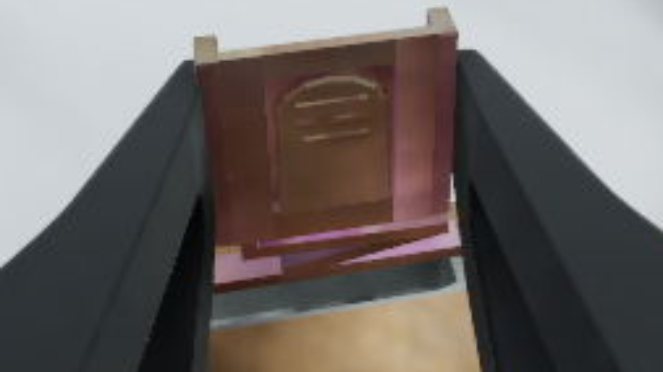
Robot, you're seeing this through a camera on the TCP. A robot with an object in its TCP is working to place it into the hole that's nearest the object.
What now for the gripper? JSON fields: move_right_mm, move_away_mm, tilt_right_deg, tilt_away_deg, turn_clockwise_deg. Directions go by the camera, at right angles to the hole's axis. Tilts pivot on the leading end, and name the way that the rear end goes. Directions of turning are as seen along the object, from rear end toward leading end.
{"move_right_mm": -2.9, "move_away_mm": 0.3, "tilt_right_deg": 0, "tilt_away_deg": 0, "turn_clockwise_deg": 0}
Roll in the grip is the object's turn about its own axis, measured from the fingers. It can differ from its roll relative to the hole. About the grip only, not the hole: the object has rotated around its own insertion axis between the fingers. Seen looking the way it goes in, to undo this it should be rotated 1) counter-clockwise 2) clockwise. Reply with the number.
2
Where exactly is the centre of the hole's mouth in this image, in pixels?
(311, 278)
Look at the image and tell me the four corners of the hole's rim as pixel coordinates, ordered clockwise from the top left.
(167, 270), (439, 229), (459, 286), (167, 333)
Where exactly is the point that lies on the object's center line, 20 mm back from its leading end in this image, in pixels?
(329, 144)
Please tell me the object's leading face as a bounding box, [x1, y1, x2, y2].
[203, 230, 462, 296]
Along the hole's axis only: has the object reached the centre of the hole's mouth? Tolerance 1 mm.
no
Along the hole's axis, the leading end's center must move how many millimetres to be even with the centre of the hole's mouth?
3.2 mm
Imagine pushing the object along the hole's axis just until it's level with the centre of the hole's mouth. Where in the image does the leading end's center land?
(333, 279)
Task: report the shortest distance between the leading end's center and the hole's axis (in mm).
2.9
